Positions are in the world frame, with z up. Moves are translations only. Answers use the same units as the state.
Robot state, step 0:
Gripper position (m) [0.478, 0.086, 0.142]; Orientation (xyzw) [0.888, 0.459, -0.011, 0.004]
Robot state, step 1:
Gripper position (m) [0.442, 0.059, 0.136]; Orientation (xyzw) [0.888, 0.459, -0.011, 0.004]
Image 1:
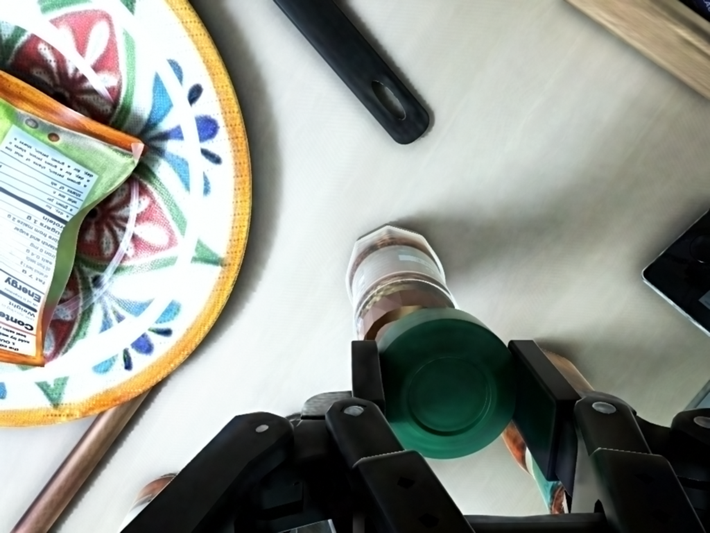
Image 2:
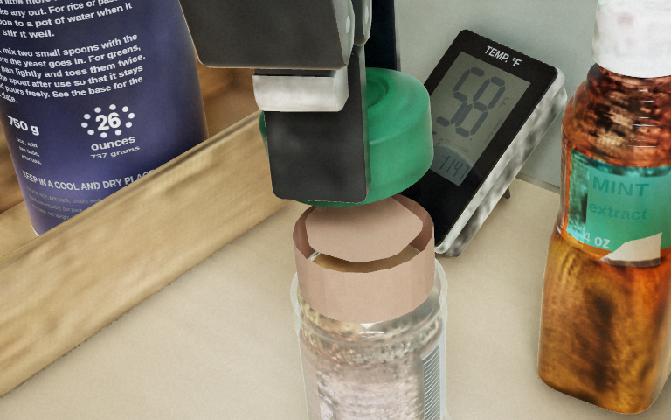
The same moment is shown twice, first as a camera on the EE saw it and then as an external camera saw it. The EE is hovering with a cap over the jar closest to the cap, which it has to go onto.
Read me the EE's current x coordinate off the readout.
0.442
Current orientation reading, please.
[0.888, 0.459, -0.011, 0.004]
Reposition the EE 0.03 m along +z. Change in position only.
[0.000, 0.000, 0.030]
